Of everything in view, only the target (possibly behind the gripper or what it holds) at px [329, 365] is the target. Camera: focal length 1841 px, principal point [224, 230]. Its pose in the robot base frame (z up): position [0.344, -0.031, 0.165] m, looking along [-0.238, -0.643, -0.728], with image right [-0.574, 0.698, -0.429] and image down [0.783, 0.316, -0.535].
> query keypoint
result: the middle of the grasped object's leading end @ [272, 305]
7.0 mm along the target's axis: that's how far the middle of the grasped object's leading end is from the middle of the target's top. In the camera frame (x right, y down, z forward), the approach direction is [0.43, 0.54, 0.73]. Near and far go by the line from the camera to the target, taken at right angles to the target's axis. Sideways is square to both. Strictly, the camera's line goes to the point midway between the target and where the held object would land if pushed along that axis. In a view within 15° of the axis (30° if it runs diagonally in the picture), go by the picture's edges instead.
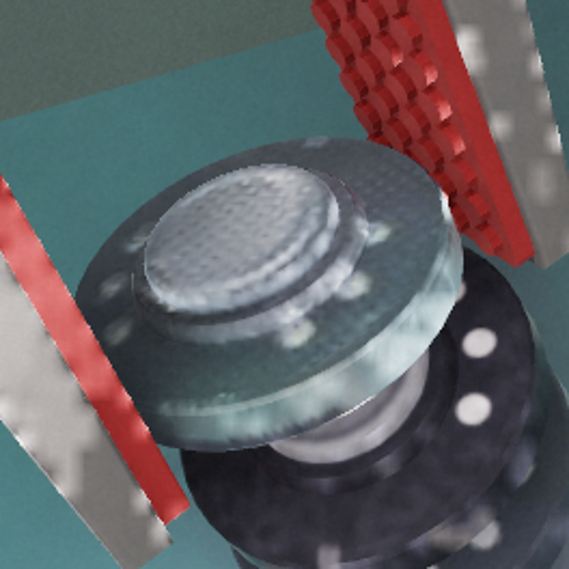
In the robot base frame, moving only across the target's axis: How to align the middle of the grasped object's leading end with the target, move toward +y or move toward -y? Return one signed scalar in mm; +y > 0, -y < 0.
4.1

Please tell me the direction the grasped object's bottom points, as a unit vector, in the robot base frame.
[0.24, 0.11, -0.96]

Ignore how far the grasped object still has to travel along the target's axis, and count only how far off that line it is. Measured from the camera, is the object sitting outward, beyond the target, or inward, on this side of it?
Outward

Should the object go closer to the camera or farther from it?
Closer

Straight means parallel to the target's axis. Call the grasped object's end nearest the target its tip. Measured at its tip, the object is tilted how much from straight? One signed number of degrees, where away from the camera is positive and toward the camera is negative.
-11°

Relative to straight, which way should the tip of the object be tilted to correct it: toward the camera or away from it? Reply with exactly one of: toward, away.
away

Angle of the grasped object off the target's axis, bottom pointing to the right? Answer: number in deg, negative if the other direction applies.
-11

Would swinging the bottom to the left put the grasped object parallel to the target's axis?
No

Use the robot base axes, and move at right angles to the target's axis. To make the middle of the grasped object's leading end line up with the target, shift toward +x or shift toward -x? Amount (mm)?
+x, 0.8 mm
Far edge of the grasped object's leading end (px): [194, 219]
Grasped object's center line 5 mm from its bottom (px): [253, 265]
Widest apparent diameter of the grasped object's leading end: 397 px
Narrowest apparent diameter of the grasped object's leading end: 245 px
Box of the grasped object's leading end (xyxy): [89, 176, 463, 454]
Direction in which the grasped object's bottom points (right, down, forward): [0.35, 0.74, 0.57]
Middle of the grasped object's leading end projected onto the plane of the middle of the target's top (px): [302, 343]
